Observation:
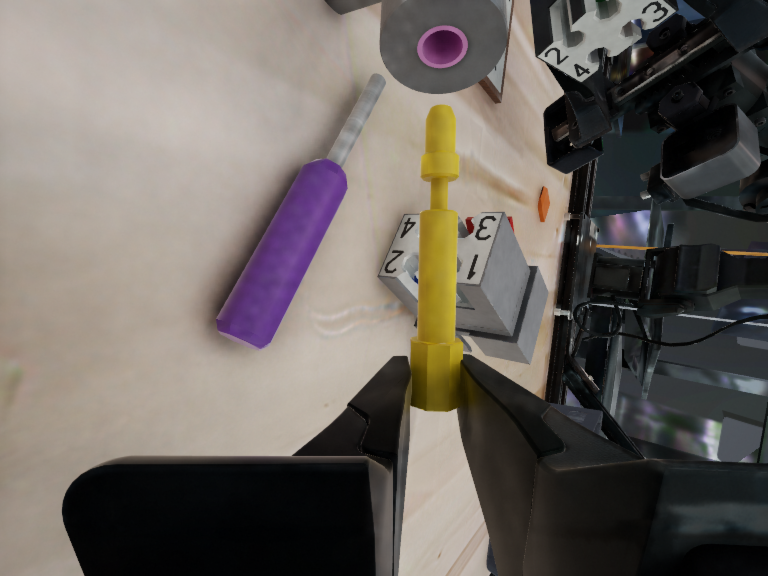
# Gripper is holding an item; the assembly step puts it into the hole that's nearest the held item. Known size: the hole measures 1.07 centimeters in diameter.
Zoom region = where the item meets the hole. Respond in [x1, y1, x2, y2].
[260, 0, 580, 320]
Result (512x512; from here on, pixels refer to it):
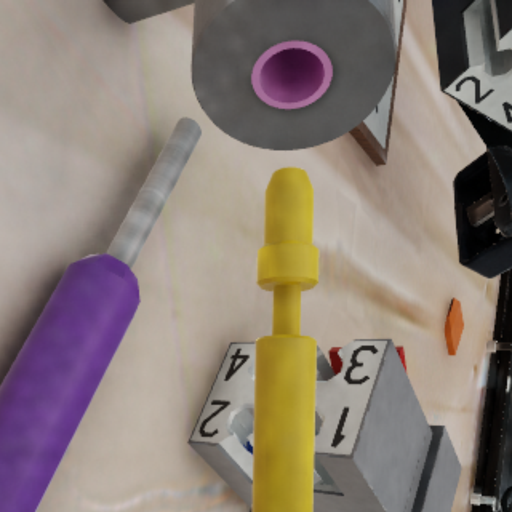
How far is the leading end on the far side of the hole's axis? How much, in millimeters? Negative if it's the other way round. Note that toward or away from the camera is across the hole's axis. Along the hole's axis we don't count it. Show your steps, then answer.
Leading end at (289, 172), hole at (291, 76)
Gap along the axis ≈ 20.6 mm
Pushed straight in, it lands at (289, 68)
Its miss has a component of 8.7 px nearer to the camera
Scale that way ≈ 5.17 px/mm
Offset = 8.7 / 5.17 = 1.7 mm
Answer: -1.7
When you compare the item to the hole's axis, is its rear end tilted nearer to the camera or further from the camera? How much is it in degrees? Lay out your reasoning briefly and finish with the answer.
If it were straight, the item would be seen about 49° from end-on
It's seen about 69° from end-on
Its rear end leans 69 - 49 = 20° further from the camera, so its leading end points nearer to the camera
Answer: 20 degrees further
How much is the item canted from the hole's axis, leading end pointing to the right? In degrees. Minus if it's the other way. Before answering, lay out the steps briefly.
Leading end at (289, 172)
50 mm back along its center line: (282, 493)
If it were straight, that would be at (290, 484)
The difference has a component of 8.4 px to the left
At about 6.91 px/mm, that's 8.4 / 6.91 = 1.2 mm
Its rear end leans asin(1.2 / 50) = 1° that way, so its leading end points to the right
Answer: 1
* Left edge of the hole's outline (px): (259, 79)
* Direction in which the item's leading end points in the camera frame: [0.01, -1.00, -0.05]
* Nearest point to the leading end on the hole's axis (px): (291, 180)
